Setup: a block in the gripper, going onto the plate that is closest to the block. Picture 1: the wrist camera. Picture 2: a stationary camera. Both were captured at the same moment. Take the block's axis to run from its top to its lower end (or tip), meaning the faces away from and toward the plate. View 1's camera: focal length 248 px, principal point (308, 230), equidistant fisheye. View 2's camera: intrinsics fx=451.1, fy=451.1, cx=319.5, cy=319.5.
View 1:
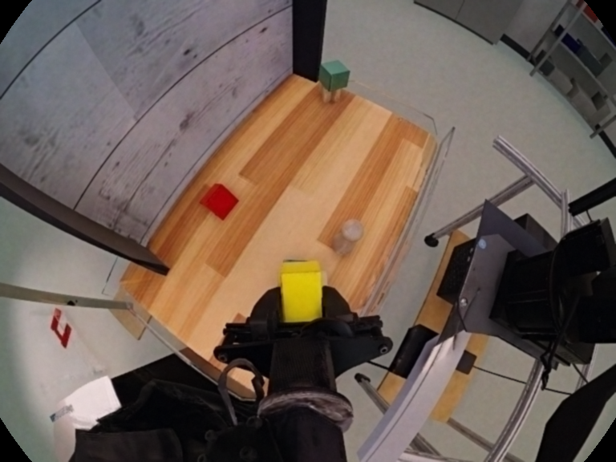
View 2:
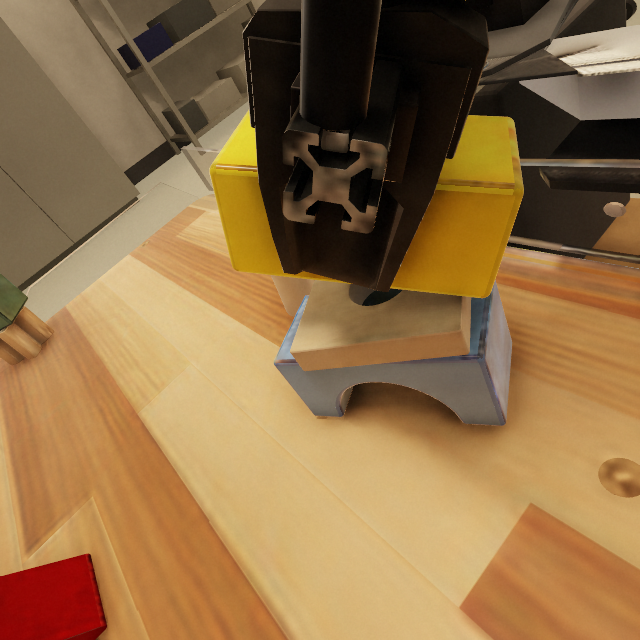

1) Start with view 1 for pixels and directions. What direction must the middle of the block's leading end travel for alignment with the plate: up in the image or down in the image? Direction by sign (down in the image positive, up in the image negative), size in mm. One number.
0
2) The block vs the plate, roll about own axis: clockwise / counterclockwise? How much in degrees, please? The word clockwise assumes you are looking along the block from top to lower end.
Counterclockwise, 0.8 degrees
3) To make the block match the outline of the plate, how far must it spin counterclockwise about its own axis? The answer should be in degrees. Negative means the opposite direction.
-0.8
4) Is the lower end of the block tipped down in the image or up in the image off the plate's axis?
Up
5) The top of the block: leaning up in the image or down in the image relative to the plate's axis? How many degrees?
Down, 23.7 degrees
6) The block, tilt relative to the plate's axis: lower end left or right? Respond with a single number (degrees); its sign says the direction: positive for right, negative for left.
0.7
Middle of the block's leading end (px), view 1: (302, 297)
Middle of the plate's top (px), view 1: (303, 297)
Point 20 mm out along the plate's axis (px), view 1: (303, 296)
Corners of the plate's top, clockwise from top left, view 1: (276, 272), (327, 269), (330, 322), (278, 324)
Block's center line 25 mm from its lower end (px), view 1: (302, 310)
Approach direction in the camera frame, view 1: [-0.04, 0.28, 0.96]
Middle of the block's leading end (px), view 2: (362, 248)
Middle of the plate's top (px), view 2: (379, 282)
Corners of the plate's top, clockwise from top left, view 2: (323, 250), (466, 215), (463, 330), (286, 353)
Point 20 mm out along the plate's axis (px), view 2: (350, 223)
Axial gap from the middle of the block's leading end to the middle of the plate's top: 13 mm
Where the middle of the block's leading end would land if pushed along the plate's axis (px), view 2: (380, 283)
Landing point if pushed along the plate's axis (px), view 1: (302, 297)
